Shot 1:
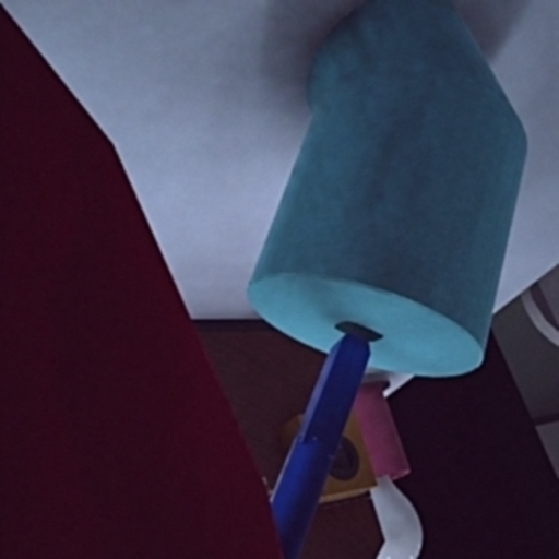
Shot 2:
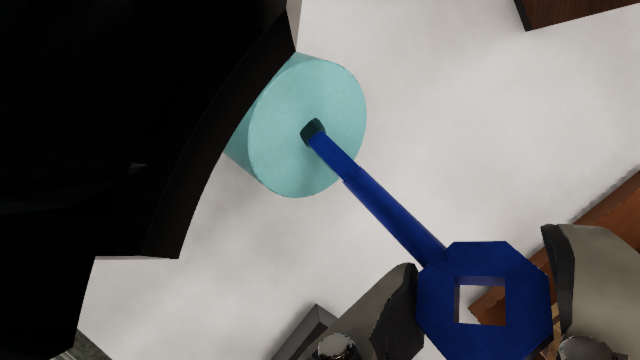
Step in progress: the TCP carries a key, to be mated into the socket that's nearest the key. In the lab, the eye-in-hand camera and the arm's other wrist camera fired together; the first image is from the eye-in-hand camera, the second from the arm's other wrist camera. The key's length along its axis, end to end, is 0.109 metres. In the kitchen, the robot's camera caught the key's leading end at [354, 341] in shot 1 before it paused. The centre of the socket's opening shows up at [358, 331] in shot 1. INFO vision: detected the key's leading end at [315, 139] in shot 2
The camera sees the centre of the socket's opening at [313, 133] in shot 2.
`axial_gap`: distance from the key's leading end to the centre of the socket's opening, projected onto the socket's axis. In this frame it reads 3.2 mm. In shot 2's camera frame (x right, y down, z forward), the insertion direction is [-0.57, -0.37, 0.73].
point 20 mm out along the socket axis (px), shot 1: [335, 408]
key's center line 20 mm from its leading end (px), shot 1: [327, 413]
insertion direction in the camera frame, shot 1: [0.32, -0.88, 0.34]
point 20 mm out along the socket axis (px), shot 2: [342, 148]
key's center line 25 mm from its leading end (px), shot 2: [348, 171]
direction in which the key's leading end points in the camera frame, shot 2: [-0.50, -0.55, 0.67]
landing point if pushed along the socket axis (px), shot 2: [311, 137]
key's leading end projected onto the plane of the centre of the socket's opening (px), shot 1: [357, 329]
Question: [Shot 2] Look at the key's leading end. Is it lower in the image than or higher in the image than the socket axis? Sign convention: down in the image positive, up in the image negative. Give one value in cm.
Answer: 0.18
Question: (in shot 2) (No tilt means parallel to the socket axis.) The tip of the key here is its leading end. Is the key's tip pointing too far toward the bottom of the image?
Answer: No
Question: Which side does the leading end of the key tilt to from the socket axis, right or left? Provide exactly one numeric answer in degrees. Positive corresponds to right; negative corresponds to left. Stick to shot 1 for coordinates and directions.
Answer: 3
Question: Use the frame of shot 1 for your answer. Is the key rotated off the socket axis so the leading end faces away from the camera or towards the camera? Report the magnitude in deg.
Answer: 11° away
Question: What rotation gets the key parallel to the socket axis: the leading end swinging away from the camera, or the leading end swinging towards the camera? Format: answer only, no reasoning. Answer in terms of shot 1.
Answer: towards
